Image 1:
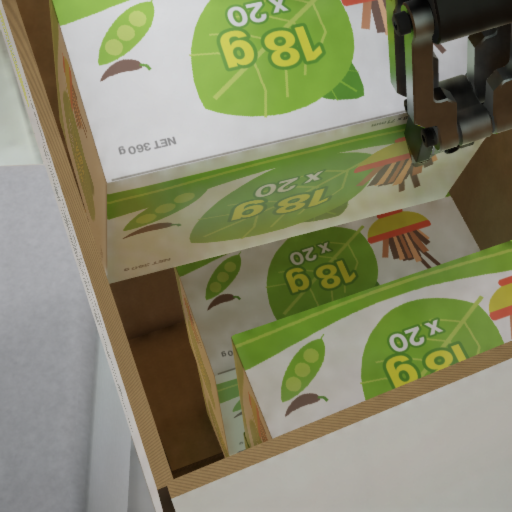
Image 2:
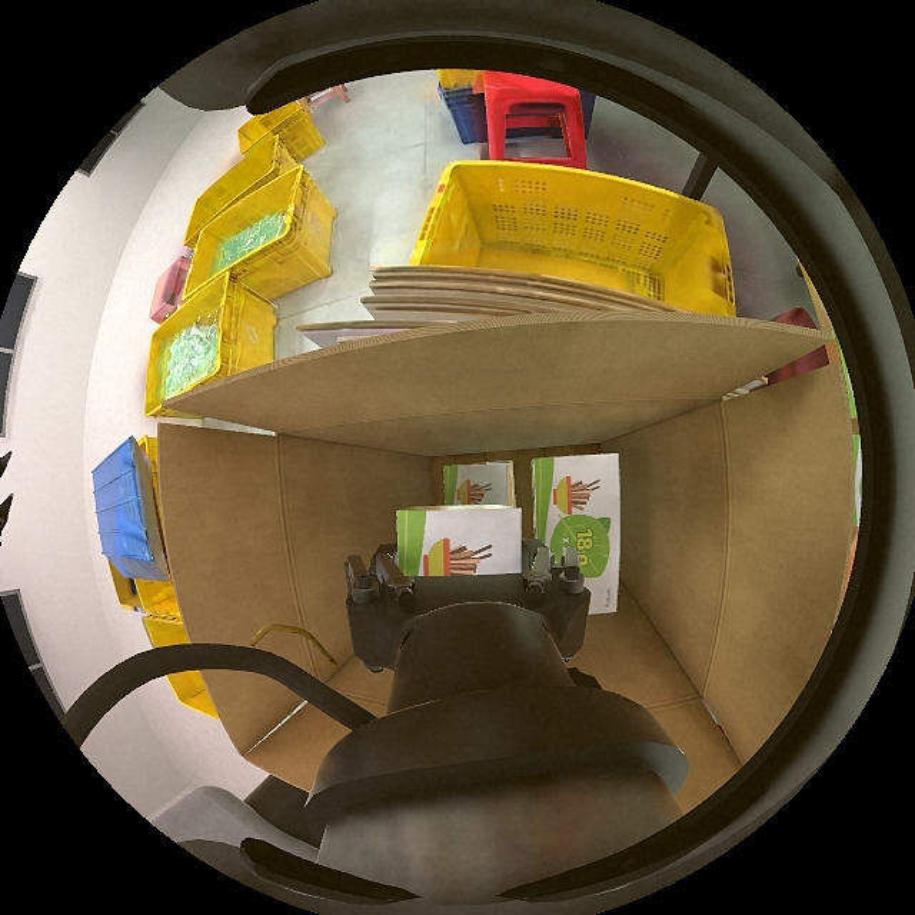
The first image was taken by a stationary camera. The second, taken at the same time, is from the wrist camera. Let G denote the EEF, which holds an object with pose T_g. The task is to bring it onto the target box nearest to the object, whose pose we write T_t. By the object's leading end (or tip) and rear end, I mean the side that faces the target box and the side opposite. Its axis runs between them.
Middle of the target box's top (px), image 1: [332, 266]
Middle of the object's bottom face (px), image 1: [253, 160]
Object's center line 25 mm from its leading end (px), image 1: [261, 131]
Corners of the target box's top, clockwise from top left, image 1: [169, 250], [437, 168], [500, 284], [214, 375]
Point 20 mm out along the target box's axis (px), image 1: [332, 243]
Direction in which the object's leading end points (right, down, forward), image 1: [-0.12, 0.36, 0.93]
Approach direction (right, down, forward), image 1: [0.05, 0.55, 0.84]
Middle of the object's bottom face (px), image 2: [457, 585]
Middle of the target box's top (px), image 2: [476, 527]
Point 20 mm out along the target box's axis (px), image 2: [473, 530]
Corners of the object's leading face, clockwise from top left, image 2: [413, 506], [497, 504], [498, 654], [418, 656]
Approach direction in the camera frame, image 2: [0.22, 0.02, 0.98]
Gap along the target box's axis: 95 mm
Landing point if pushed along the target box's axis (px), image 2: [475, 556]
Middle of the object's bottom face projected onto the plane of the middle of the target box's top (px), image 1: [263, 284]

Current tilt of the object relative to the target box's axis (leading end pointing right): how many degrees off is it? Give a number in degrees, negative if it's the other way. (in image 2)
-14

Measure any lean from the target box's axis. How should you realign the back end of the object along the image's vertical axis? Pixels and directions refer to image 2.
Tilt it down

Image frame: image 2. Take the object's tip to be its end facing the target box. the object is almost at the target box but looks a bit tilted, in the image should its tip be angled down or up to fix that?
its tip should be angled up.

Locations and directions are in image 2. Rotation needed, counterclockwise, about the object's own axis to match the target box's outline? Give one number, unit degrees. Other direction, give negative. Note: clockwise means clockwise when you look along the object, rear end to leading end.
0

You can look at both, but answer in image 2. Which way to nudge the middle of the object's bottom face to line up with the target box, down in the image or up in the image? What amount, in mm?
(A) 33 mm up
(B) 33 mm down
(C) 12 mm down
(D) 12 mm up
A

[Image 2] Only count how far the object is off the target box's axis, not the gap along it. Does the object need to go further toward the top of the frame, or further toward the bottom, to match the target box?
Further toward the top

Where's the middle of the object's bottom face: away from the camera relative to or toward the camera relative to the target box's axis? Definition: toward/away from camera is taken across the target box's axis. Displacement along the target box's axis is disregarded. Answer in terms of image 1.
Toward

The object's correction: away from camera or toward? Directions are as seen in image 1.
Away from the camera.

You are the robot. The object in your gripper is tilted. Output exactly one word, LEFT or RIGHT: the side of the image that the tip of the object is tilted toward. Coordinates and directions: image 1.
LEFT

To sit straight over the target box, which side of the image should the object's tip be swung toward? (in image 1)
Right
